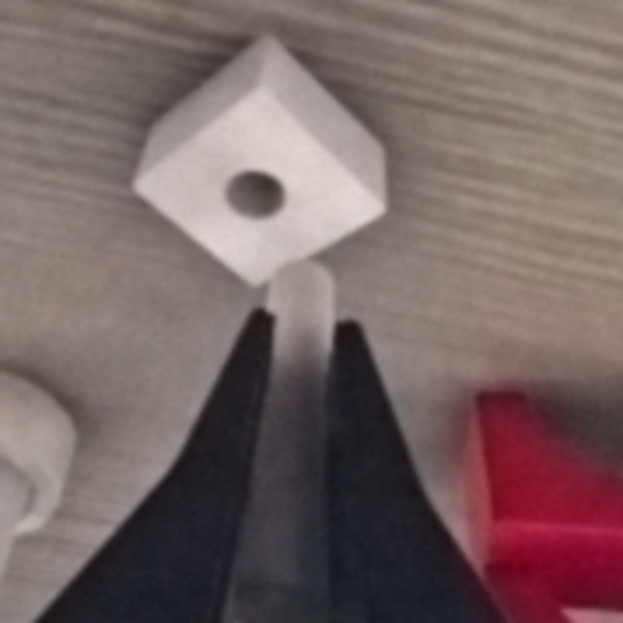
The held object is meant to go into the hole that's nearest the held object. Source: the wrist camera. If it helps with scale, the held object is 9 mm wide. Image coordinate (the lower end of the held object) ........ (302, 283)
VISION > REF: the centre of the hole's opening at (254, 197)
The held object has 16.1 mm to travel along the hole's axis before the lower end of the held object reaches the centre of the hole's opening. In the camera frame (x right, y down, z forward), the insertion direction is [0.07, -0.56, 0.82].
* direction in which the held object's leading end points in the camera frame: [0.07, -0.45, 0.89]
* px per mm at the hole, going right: 6.4
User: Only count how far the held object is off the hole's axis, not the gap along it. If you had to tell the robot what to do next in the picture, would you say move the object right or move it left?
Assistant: I'd say move it left.
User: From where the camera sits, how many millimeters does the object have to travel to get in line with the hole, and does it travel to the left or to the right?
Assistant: 8.4 mm, to the left
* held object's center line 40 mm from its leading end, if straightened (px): (282, 563)
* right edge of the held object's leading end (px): (333, 287)
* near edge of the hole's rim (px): (256, 173)
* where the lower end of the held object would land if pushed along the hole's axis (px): (307, 209)
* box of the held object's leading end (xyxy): [270, 257, 333, 308]
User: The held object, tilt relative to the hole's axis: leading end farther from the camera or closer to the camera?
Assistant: farther
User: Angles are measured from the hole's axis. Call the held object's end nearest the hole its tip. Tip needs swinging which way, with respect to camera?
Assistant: Toward the camera.
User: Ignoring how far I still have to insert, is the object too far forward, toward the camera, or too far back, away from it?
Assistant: It's too far back.
